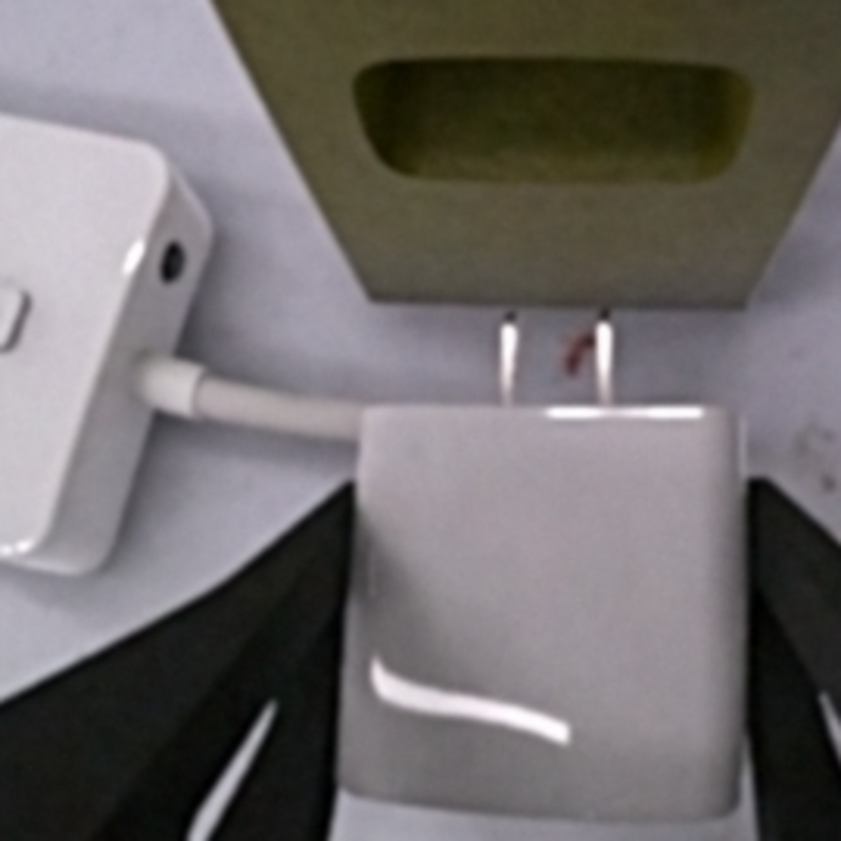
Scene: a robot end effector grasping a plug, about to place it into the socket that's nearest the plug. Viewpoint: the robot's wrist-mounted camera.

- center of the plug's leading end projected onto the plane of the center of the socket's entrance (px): (563, 178)
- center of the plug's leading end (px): (560, 313)
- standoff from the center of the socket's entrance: 0.0208 m

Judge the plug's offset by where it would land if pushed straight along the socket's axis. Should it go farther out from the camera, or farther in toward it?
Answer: Farther in toward the camera, 14.1 mm.

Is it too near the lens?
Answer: No

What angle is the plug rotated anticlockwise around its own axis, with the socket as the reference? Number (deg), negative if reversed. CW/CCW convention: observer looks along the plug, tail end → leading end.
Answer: 8

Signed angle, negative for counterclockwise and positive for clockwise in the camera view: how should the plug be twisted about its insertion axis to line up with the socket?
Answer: 8°
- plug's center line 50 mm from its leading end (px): (547, 688)

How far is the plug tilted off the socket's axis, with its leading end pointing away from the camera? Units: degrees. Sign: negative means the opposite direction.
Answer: -1
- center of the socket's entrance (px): (552, 127)
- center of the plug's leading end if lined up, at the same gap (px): (548, 273)

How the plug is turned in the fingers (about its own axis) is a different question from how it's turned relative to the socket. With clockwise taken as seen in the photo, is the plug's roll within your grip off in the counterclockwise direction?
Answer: Yes

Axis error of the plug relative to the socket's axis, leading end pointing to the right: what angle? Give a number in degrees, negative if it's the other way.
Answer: 0

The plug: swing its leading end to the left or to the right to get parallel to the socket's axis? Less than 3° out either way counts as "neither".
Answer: neither
